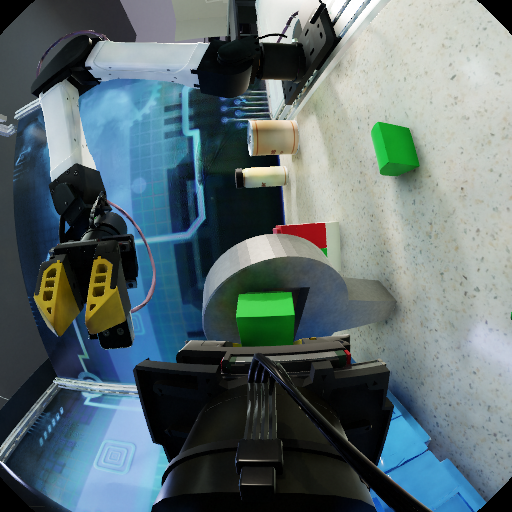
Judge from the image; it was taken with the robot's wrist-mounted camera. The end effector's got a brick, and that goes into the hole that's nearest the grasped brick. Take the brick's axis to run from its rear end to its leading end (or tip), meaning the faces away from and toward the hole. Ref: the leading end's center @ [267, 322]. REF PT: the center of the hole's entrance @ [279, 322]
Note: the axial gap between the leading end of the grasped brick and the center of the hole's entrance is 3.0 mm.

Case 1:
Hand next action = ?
Tilt the brick's rear end 10° to the right, pivoting on its leading end. Twist it 10° clockwise, as seen from its rear end. Move the brick 8.2 mm to the right and 6.9 mm further from the camera. Then push it straight in.
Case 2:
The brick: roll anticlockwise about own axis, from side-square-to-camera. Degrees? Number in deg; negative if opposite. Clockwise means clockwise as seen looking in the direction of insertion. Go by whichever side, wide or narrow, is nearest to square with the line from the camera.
+2
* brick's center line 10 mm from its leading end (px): [267, 333]
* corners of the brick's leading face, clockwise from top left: [243, 292], [286, 290], [285, 346], [252, 347]
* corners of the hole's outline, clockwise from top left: [262, 288], [310, 287], [291, 347], [253, 350]
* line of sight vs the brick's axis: 48°
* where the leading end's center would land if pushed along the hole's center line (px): [266, 319]
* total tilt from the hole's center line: 10°
